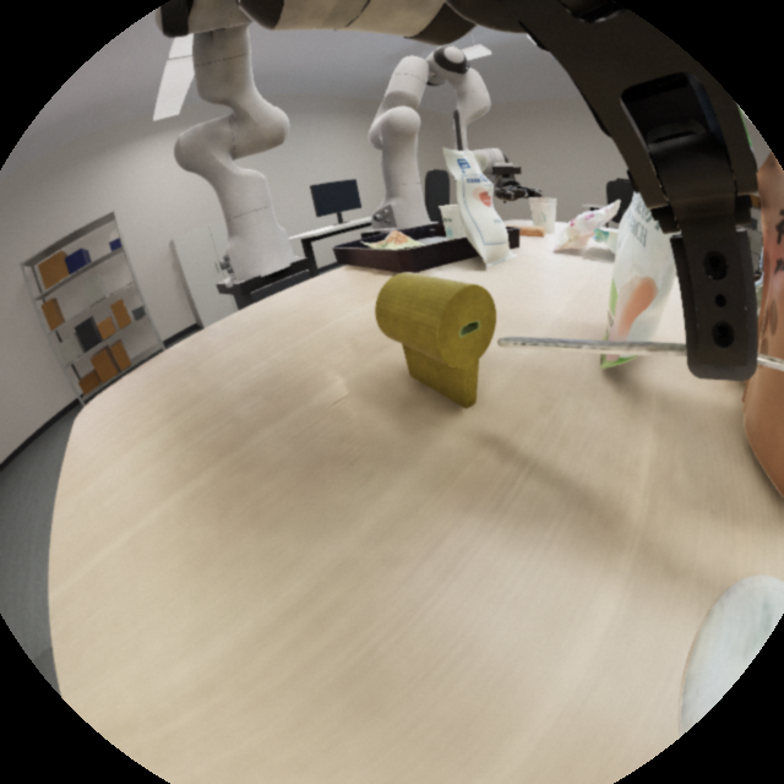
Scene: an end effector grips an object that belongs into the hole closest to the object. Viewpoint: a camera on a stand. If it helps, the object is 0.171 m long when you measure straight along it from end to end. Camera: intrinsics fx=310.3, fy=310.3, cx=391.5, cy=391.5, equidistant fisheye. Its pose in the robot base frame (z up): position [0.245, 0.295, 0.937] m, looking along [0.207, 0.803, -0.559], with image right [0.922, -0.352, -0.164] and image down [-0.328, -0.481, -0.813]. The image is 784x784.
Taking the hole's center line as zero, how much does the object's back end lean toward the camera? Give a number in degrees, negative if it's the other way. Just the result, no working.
5
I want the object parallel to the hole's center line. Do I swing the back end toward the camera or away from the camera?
Away
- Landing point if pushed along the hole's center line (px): [471, 330]
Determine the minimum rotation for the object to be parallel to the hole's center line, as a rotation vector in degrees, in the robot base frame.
[15, 4, -4]
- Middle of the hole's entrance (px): [470, 327]
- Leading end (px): [499, 340]
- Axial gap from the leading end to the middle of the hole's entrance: 16 mm
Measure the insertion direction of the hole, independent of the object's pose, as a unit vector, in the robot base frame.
[-0.24, 0.97, 0.00]
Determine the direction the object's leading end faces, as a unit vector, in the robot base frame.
[-0.29, 0.92, -0.27]
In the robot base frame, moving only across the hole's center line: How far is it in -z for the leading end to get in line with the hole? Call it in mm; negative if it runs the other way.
-2
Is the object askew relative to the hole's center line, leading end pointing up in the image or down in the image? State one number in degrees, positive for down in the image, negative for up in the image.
15
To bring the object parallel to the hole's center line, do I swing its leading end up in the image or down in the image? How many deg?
Up, 15 deg
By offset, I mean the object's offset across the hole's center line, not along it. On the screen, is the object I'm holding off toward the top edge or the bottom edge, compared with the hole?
bottom
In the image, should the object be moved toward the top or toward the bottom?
Top
